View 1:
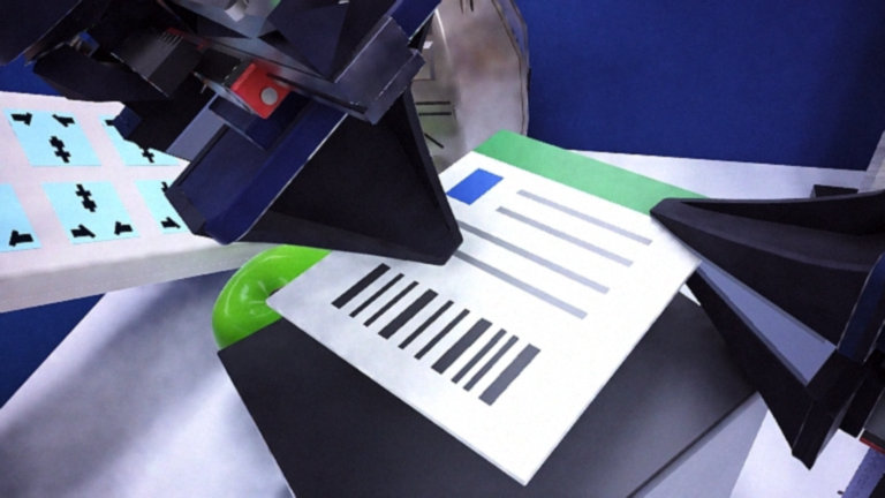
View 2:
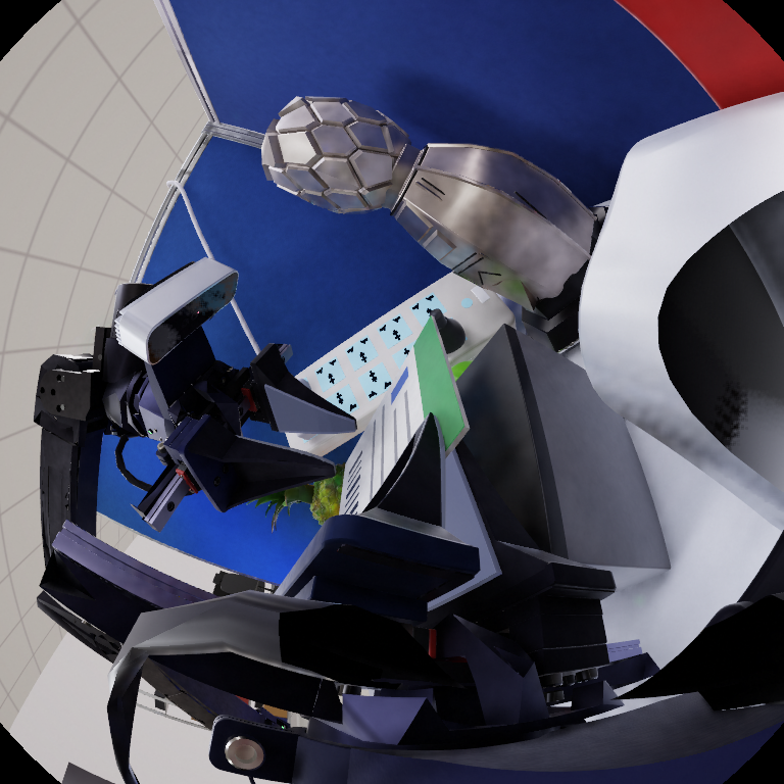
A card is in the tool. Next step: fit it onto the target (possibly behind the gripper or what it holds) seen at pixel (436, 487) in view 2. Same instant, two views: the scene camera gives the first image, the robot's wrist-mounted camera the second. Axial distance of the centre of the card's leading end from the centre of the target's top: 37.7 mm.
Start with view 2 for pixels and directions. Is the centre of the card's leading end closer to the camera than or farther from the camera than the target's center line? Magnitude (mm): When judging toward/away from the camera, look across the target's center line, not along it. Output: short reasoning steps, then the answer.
View 2: leading end at (385, 454), target at (436, 487)
View 1: leading end at (510, 258), target at (484, 356)
Let g be the gap along the axis, d the offset away from view 2's camera, and s the offset downward in view 2
s ≈ -8.5 mm
In view 2 it looks 29.0 mm out along the axis: 0.9 g + 0.44 d + 0.01 s = 29.0
In view 1 it looks 10.7 mm across the axis (right is positive): -1.0 d - 0.01 s = 10.7
Solving: g = 37.5 mm, d = -10.6 mm
Answer: 10.6 mm closer
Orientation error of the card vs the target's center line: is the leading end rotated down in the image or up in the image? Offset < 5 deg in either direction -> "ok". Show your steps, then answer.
Leading end at (385, 454)
10 mm back along its center line: (366, 447)
If it were straight, that would be at (366, 448)
The difference has a component of 0.5 px up in the image
At about 2.04 px/mm, that's 0.5 / 2.04 = 0.2 mm
Its back end leans asin(0.2 / 10) = 1° that way, so its leading end points down in the image
Answer: ok
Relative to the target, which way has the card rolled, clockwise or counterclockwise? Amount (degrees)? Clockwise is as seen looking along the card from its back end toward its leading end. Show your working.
Across its leading end, its midline runs from (342, 519) to (448, 356)
Matched to the target, that would run from (345, 499) to (451, 377)
So it's rolled about 14° counterclockwise
Answer: 14 deg counterclockwise
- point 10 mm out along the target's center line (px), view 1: (482, 337)
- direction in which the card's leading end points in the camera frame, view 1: [0.09, 0.76, 0.65]
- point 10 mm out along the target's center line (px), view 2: (421, 482)
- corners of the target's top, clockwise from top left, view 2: (503, 321), (554, 560), (373, 617), (390, 456)
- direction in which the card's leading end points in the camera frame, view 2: [0.90, 0.37, 0.24]
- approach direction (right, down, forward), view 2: [0.90, 0.35, 0.25]
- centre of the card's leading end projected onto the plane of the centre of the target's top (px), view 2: (449, 475)
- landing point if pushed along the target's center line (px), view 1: (512, 335)
